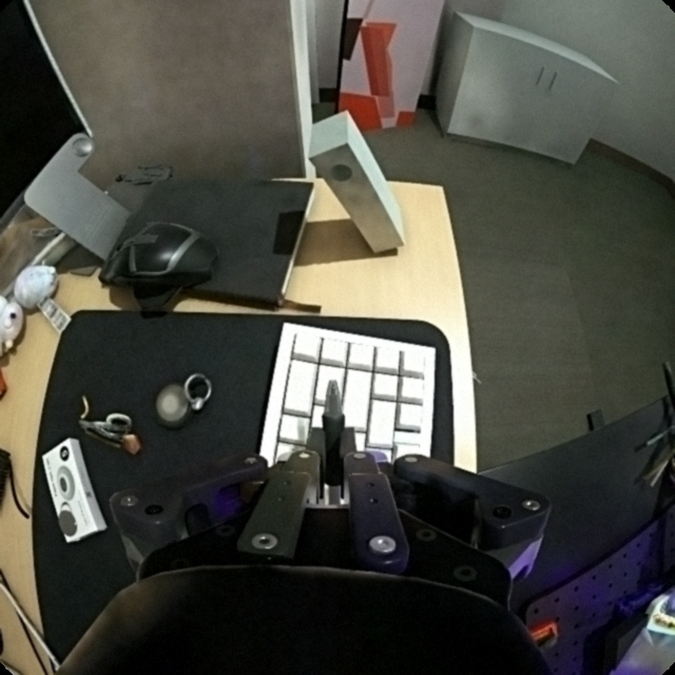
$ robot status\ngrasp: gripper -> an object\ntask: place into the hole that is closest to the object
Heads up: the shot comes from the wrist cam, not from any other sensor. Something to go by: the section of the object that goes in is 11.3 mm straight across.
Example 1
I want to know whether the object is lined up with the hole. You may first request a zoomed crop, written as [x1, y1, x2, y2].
[170, 140, 580, 550]
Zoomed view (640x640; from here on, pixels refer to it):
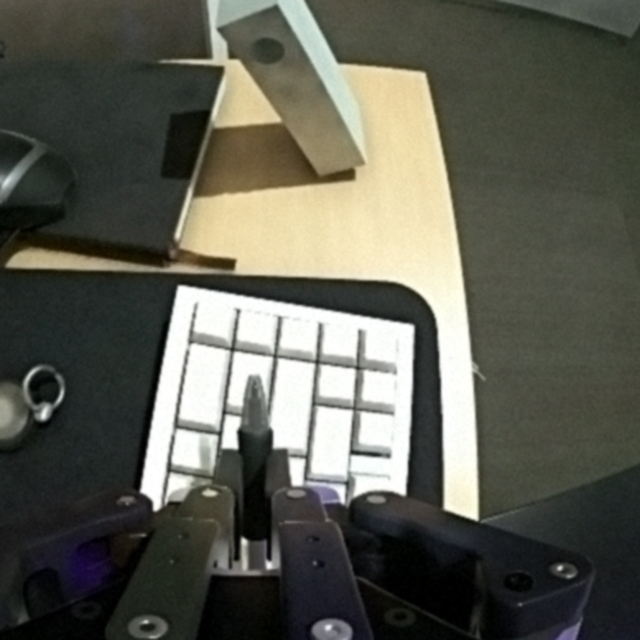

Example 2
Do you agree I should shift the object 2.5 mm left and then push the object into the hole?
No. That move goes the wrong way. Swing the object's tail end 25° toward the camera, pivoting on its leading end. Move the object 2.5 mm right. Then slide it straight in.

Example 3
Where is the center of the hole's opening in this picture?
x=267, y=51

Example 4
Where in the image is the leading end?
x=254, y=375

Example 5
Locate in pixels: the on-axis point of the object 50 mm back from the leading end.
x=256, y=522

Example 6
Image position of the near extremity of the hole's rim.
x=267, y=37

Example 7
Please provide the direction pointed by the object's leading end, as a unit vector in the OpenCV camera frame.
[-0.01, -1.00, -0.05]

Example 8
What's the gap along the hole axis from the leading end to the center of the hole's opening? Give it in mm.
148.5 mm

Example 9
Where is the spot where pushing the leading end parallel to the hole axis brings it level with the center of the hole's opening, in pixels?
x=261, y=51
